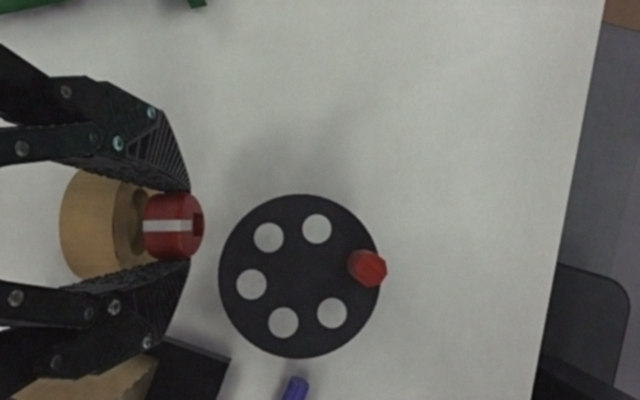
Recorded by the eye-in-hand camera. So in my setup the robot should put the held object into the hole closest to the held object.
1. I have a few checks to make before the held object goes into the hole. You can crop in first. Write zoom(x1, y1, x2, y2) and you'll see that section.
zoom(20, 140, 240, 360)
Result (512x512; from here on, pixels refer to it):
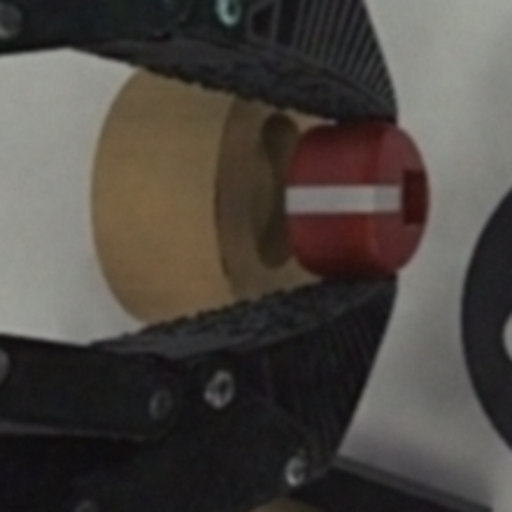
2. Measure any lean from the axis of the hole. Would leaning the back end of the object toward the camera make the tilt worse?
Yes
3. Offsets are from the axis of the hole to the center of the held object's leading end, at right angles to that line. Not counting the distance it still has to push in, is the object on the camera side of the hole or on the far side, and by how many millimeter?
On the camera side, 24.9 mm.
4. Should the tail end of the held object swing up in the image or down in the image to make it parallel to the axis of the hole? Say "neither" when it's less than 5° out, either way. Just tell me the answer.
neither
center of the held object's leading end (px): (320, 199)
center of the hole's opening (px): (283, 190)
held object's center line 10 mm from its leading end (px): (365, 199)
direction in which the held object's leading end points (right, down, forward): [-1.00, 0.02, 0.06]
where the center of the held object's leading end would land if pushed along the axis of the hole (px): (234, 199)
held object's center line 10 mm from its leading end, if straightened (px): (367, 199)
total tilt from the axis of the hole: 6°
